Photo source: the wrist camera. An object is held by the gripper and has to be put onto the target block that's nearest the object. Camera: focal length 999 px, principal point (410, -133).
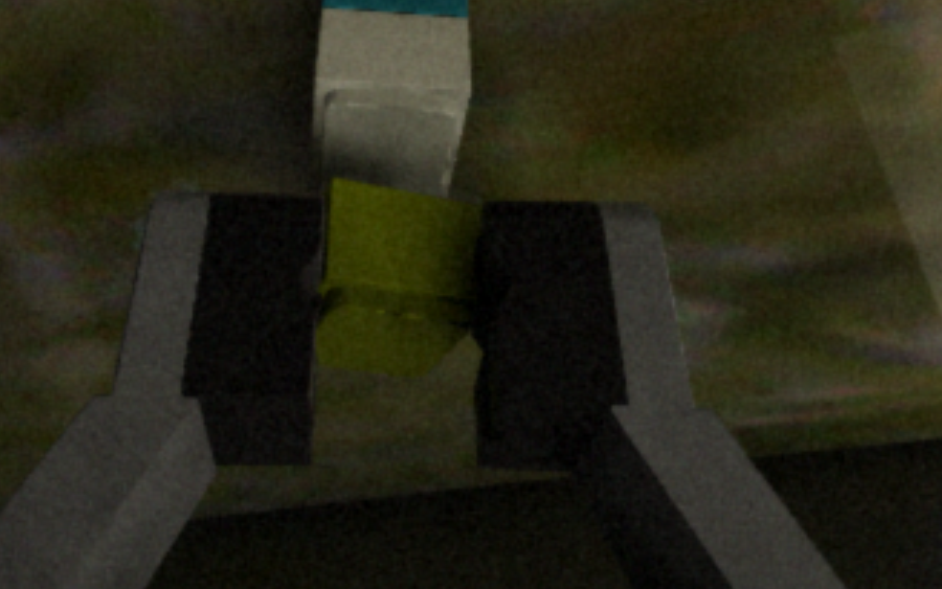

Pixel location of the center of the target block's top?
(383, 168)
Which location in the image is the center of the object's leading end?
(383, 227)
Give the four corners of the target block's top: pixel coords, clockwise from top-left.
(322, 102), (460, 112), (435, 224), (315, 217)
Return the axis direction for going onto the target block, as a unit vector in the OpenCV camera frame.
[0.01, -0.66, 0.75]
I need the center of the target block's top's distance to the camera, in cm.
11.1 cm
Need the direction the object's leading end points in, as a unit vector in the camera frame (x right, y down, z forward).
[0.00, -0.69, 0.73]
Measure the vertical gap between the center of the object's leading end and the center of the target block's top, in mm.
7
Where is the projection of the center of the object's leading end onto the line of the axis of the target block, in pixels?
(380, 228)
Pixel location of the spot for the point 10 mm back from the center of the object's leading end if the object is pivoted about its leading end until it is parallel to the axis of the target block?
(379, 326)
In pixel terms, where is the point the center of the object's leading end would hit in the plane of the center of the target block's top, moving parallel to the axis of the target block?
(385, 167)
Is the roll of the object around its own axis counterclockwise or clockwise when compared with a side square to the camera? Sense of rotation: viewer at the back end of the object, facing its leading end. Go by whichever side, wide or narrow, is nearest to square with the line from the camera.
clockwise
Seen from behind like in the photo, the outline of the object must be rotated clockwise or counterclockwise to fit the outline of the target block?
counterclockwise
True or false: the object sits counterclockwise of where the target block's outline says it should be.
False.
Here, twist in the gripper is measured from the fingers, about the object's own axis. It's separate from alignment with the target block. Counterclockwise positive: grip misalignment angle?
-17°
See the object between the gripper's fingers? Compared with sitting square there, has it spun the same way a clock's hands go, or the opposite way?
It has spun the same way as a clock's hands, by 17°.
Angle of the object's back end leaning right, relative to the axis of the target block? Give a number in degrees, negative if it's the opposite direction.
1
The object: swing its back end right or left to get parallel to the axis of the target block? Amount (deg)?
1 degree left
